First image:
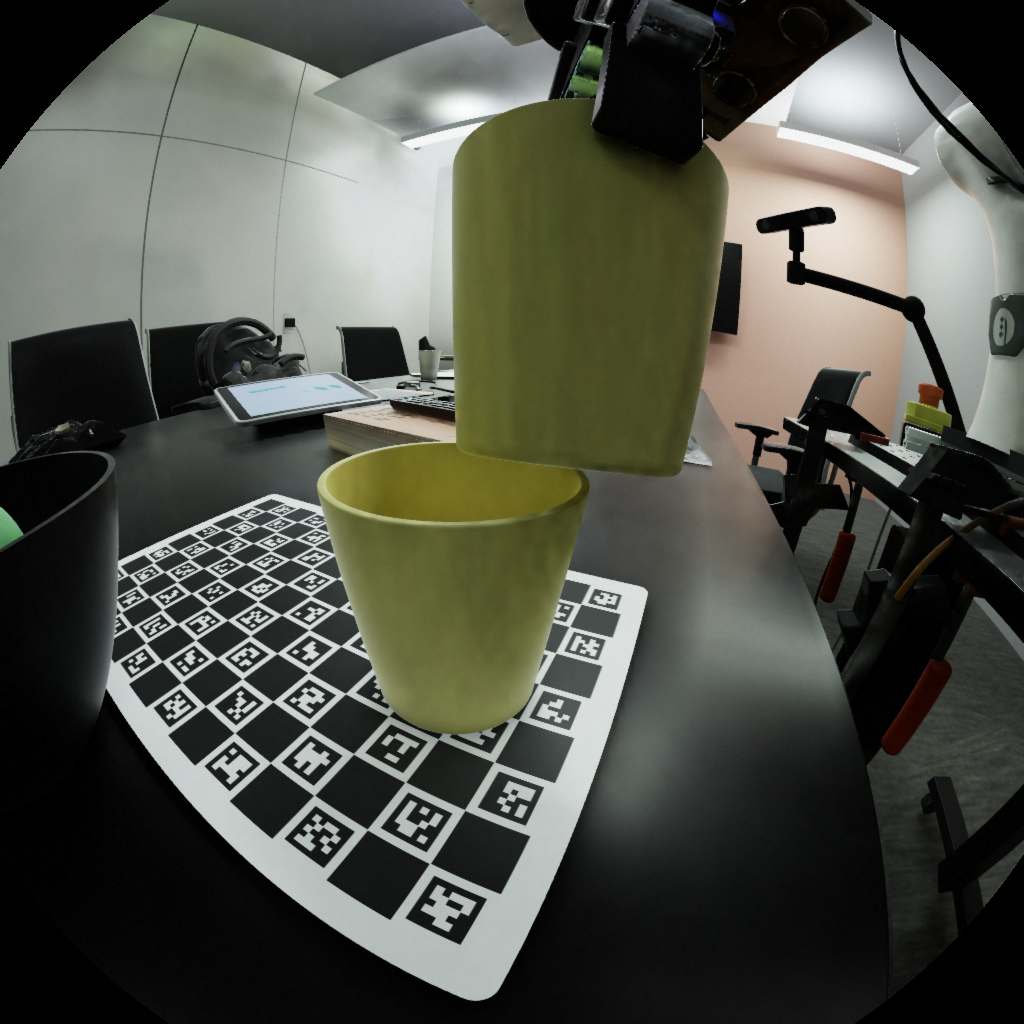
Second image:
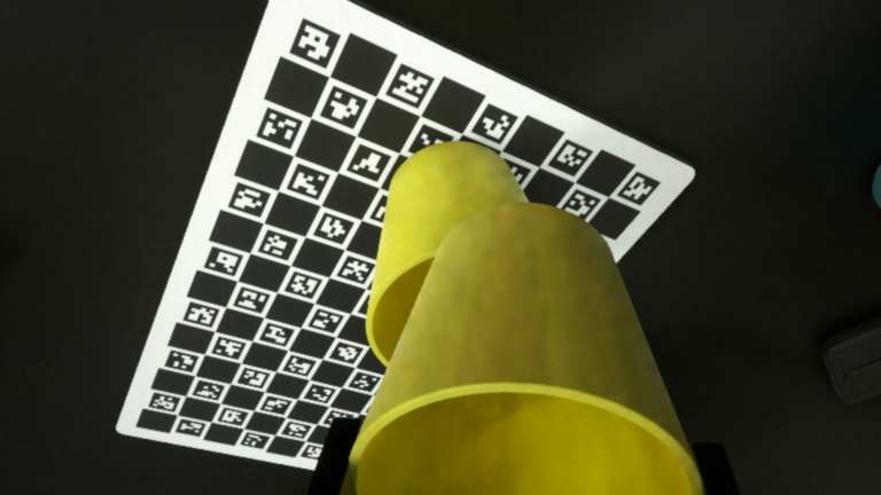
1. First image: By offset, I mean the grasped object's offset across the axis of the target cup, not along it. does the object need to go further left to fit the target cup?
yes

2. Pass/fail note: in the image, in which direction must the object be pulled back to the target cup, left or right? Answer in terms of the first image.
Left

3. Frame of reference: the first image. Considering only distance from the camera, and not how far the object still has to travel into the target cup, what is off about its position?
It is too close to the camera

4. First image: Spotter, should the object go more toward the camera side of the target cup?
No

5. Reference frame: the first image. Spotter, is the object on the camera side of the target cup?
Yes

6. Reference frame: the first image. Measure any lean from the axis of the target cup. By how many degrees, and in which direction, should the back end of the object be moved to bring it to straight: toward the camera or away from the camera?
12°, toward the camera

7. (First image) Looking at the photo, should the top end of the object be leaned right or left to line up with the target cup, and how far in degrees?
Left, 3°

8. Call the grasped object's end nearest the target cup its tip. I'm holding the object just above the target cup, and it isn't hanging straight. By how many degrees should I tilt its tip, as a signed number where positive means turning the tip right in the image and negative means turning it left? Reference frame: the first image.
3°
